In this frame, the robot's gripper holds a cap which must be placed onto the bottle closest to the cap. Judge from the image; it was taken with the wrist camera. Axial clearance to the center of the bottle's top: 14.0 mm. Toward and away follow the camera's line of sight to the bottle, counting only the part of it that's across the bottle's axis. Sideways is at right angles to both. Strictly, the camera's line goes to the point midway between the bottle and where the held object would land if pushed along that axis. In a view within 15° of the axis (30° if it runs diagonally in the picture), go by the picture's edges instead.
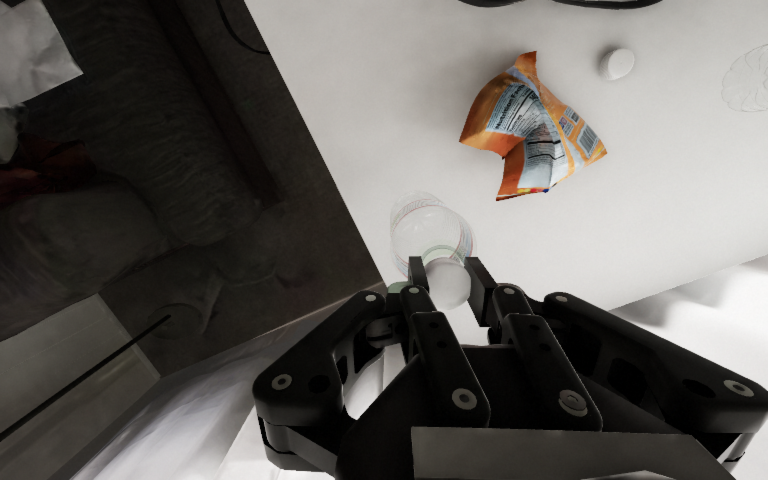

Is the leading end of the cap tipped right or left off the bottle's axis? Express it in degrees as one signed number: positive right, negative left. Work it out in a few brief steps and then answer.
Leading end at (443, 280)
10 mm back along its center line: (446, 286)
If it were straight, that would be at (446, 288)
The difference has a component of 0.9 px right
At about 1.91 px/mm, that's 0.9 / 1.91 = 0.5 mm
Its back end leans asin(0.5 / 10) = 3° that way, so its leading end points left
Answer: -3
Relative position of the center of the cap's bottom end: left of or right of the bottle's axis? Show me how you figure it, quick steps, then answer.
Leading end at (443, 280), bottle at (441, 267)
Gap along the axis ≈ 14.0 mm
Pushed straight on, it lands at (439, 271)
Its miss has a component of 3.8 px left
Scale that way ≈ 1.66 px/mm
Offset = 3.8 / 1.66 = 2.3 mm
Answer: Left
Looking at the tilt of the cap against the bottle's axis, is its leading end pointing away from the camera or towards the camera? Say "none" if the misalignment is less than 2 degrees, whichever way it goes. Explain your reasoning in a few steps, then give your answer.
Leading end at (443, 280)
10 mm back along its center line: (446, 286)
If it were straight, that would be at (446, 288)
The difference has a component of 1.3 px towards the camera
At about 1.73 px/mm, that's 1.3 / 1.73 = 0.8 mm
Its back end leans asin(0.8 / 10) = 5° that way, so its leading end points away from the camera
Answer: Away
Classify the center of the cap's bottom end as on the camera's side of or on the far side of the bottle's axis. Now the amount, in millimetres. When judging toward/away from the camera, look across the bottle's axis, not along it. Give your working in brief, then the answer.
Leading end at (443, 280), bottle at (441, 267)
Gap along the axis ≈ 14.0 mm
Pushed straight on, it lands at (439, 271)
Its miss has a component of 2.6 px away from the camera
Scale that way ≈ 1.53 px/mm
Offset = 2.6 / 1.53 = 1.7 mm
Answer: 1.7 mm to the far side
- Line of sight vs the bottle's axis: 23 degrees
